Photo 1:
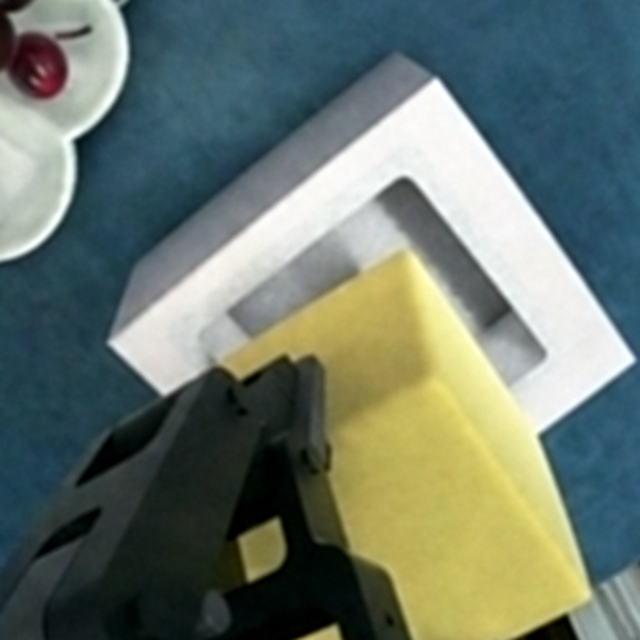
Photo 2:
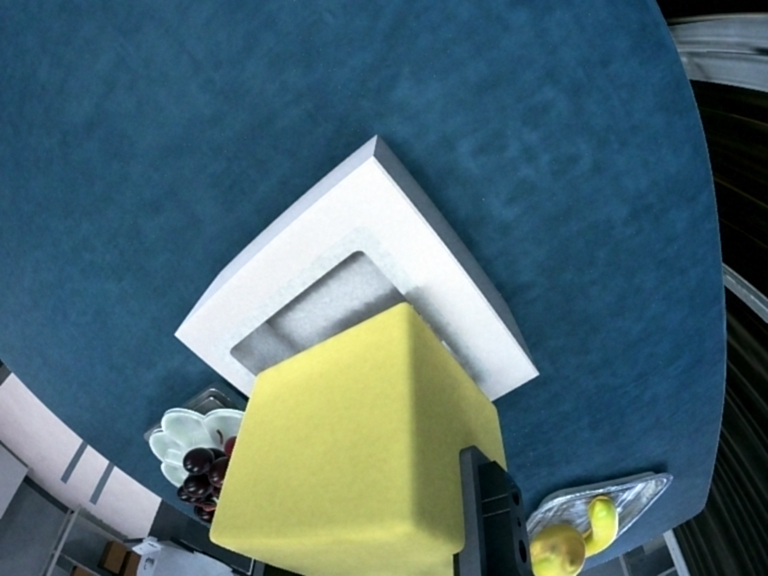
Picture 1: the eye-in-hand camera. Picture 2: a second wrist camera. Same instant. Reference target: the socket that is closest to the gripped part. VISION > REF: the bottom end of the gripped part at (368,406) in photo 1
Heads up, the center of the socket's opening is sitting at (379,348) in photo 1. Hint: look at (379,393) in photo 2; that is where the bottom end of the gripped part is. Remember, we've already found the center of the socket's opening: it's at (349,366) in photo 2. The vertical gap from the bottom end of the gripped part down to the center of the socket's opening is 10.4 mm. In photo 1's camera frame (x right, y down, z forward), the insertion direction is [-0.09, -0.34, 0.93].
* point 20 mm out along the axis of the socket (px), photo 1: (391,385)
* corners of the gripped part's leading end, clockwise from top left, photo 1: (194,374), (406,241), (535,431), (336,537)
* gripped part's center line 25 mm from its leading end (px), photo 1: (368,456)
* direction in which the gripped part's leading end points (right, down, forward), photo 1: [0.03, -0.31, 0.95]
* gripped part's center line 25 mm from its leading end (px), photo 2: (375,448)
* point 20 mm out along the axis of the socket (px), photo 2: (344,402)
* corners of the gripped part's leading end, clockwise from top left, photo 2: (256,371), (407,296), (496,405), (362,449)
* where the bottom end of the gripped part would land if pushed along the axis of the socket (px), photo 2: (379,375)
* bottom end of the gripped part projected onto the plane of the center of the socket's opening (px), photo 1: (363,387)
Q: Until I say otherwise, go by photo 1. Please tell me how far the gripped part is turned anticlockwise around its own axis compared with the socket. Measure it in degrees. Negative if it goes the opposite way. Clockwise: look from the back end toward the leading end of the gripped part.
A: -4
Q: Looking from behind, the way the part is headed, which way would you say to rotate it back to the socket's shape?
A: Counterclockwise.
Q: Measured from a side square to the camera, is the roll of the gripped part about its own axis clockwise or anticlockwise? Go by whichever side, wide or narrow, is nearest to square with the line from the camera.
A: anticlockwise
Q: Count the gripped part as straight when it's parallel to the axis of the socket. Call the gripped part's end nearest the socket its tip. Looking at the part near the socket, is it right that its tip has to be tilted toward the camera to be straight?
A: Yes
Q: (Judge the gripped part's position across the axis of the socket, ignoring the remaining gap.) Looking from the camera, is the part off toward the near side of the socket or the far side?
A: Far side
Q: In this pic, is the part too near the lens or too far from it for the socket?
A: Too far
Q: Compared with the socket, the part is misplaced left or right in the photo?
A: Left
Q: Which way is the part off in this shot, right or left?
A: It's off to the left.
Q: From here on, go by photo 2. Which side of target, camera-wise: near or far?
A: Far.
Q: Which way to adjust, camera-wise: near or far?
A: Near.
